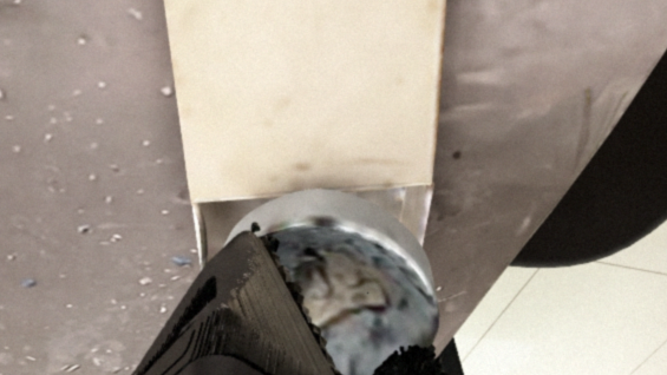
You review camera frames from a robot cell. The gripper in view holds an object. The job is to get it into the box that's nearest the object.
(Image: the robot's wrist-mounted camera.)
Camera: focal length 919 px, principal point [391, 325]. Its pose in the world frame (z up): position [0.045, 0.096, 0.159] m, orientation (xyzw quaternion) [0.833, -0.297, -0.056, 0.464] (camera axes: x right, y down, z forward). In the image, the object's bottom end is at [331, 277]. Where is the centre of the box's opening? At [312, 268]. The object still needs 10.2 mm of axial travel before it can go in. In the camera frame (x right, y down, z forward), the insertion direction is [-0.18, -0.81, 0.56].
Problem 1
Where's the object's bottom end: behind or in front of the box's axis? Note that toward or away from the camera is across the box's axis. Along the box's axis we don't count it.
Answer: In front

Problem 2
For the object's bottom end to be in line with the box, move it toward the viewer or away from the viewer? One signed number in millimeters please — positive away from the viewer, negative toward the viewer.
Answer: 8.5

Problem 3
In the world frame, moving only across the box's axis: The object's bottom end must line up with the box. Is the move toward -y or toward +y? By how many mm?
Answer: -y, 5.3 mm

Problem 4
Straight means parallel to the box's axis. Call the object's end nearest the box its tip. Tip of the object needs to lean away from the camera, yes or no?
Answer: No

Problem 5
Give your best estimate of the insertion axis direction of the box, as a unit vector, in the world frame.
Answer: [0.00, 0.00, -1.00]

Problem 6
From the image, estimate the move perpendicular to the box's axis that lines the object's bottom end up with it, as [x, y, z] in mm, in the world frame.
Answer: [-7.7, -5.3, 0.0]

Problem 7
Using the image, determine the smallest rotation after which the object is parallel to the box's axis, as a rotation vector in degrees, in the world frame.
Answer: [15, 5, 0]

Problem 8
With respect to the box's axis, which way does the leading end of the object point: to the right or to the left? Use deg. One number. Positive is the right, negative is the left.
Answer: 12

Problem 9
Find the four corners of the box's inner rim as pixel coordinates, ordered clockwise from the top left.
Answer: [197, 201], [427, 185], [403, 321], [213, 340]

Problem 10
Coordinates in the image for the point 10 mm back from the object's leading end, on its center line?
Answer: [327, 307]

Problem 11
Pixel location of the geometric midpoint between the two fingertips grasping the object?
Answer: [320, 308]

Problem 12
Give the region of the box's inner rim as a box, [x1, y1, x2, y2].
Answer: [197, 185, 427, 340]

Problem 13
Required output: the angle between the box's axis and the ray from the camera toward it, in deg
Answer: 51°

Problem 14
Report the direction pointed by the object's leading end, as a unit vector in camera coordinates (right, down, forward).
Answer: [0.04, -0.71, 0.71]

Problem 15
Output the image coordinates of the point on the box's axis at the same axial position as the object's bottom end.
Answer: [318, 302]

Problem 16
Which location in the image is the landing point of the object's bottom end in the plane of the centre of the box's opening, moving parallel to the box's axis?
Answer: [324, 243]
